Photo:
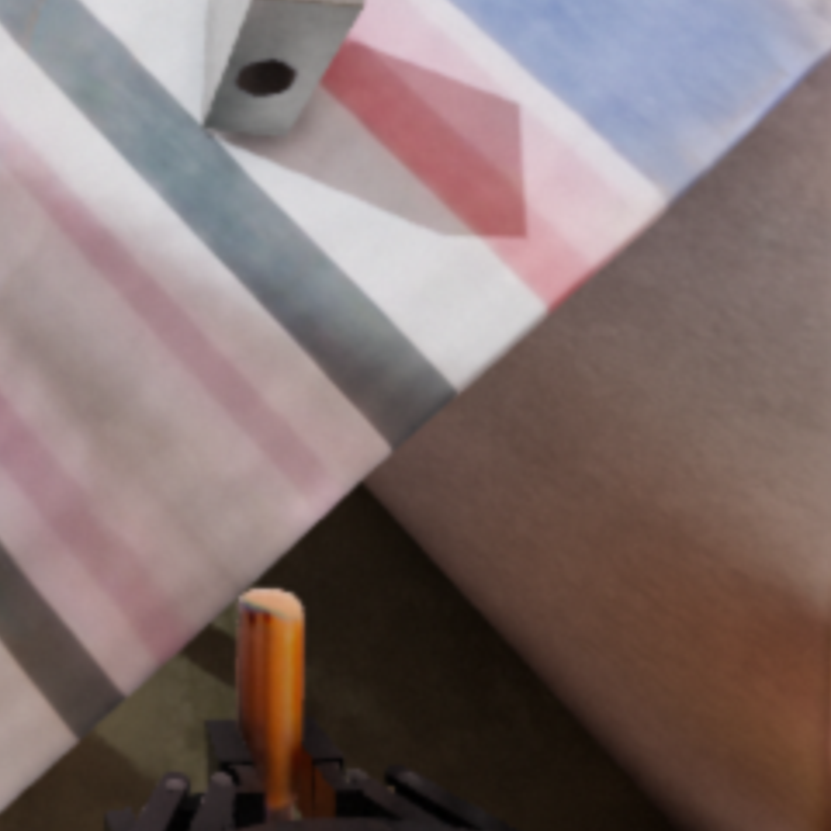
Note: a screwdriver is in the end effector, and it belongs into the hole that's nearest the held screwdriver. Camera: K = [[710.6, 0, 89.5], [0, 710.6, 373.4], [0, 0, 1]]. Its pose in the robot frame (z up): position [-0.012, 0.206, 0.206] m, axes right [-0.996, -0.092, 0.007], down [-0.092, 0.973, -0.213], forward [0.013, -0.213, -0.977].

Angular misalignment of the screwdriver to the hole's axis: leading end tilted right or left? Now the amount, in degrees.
left, 0.8 degrees

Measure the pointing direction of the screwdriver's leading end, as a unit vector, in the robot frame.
[0.10, -0.96, 0.25]

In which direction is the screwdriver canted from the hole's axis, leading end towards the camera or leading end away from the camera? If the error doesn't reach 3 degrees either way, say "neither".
towards

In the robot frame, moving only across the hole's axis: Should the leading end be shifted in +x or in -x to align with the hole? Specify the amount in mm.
+x, 2.9 mm

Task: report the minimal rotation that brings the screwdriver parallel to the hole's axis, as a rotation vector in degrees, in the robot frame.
[15, 0, -4]

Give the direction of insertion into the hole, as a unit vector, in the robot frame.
[0.02, -1.00, 0.00]

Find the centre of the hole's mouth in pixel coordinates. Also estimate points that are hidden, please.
[265, 78]

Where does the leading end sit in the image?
[269, 592]

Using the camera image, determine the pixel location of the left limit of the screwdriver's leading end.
[241, 590]

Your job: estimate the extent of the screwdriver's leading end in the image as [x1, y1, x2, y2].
[241, 583, 298, 602]

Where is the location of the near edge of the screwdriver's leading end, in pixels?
[270, 602]

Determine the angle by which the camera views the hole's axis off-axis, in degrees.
55.1 degrees

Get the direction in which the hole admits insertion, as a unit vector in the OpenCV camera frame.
[0.07, -0.97, 0.21]

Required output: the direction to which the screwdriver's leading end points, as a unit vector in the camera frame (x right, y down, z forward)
[-0.01, -1.00, -0.04]

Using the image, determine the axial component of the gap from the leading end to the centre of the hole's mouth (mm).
138.2 mm

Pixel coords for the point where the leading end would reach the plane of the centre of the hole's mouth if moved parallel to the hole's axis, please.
[278, 73]

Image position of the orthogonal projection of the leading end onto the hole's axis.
[254, 591]
